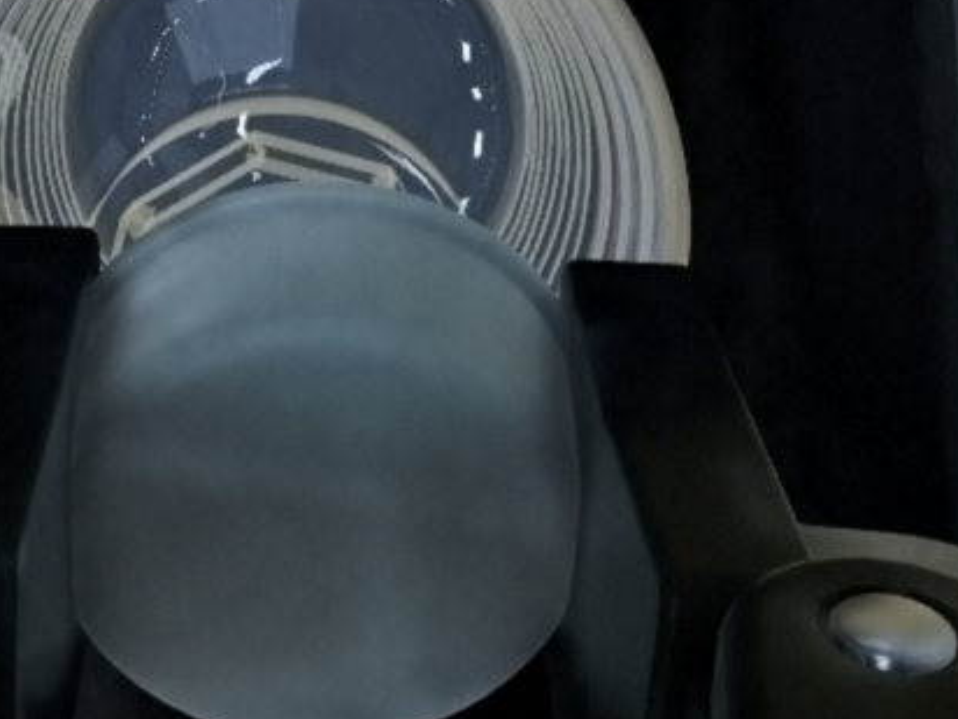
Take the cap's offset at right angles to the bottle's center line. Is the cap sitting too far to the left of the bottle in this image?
No
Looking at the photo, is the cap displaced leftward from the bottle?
No
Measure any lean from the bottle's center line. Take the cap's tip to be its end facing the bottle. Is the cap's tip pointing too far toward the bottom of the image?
No
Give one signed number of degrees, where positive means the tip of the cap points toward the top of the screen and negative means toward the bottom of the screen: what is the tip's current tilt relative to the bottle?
23
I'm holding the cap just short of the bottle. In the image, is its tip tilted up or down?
Up
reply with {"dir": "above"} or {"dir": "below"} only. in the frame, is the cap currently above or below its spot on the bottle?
{"dir": "below"}
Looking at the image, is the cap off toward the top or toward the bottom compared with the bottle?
It's off toward the bottom of the image.
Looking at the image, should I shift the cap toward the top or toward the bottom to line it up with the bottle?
Shift it toward the top of the image.
